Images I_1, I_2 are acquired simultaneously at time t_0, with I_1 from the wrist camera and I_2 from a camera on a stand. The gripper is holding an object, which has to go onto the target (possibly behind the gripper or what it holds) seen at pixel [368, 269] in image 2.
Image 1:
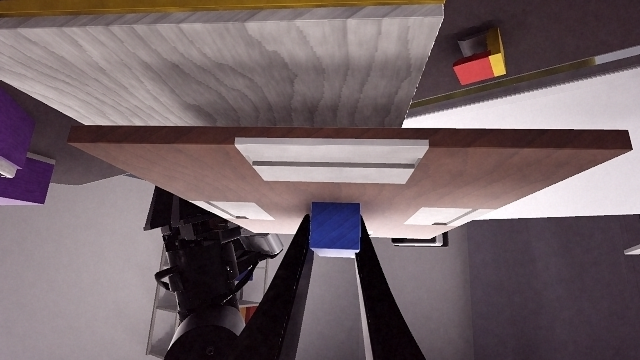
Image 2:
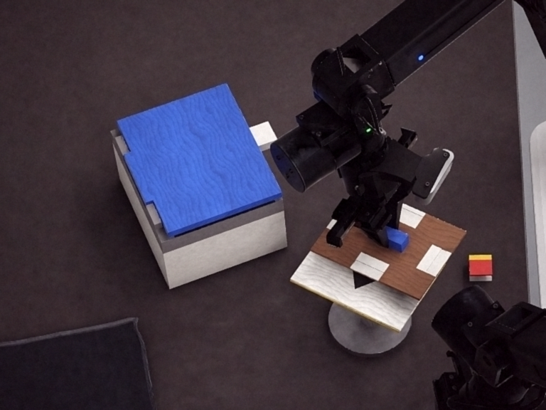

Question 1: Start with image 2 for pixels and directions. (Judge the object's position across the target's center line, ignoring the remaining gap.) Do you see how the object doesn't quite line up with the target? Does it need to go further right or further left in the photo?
It needs to go further left.
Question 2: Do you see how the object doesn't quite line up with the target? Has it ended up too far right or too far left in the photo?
It's ended up too far right.
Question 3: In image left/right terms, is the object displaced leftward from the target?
No
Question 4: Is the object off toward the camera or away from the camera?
away from the camera
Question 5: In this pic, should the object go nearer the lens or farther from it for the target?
Nearer
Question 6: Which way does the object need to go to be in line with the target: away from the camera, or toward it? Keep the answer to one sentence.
It needs to go toward the camera.
